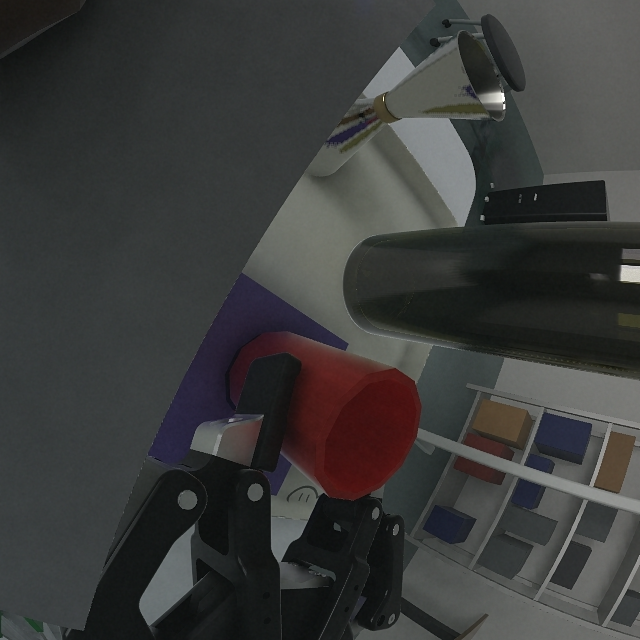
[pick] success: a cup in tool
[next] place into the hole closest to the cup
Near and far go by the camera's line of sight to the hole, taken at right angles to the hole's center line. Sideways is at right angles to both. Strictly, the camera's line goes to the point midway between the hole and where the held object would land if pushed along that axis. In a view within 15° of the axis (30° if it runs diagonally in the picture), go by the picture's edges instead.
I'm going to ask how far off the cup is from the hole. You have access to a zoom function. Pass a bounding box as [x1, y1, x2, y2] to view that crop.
[160, 260, 430, 530]
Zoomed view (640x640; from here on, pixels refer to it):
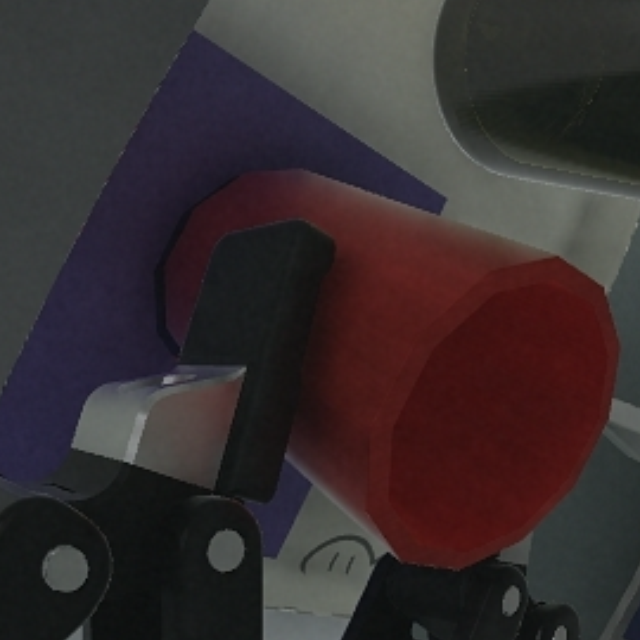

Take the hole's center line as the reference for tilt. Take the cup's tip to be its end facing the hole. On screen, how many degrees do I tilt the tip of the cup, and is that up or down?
3°, down

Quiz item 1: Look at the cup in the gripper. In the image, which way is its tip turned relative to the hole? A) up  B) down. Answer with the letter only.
A

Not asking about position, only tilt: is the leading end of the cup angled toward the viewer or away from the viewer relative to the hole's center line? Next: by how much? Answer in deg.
away, 1 degree
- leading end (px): (271,282)
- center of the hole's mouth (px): (260,286)
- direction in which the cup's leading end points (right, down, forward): [-0.57, -0.14, 0.81]
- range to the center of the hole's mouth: 15.7 cm
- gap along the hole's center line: 3.7 mm
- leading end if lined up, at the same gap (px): (269,291)
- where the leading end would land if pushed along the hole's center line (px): (262,277)
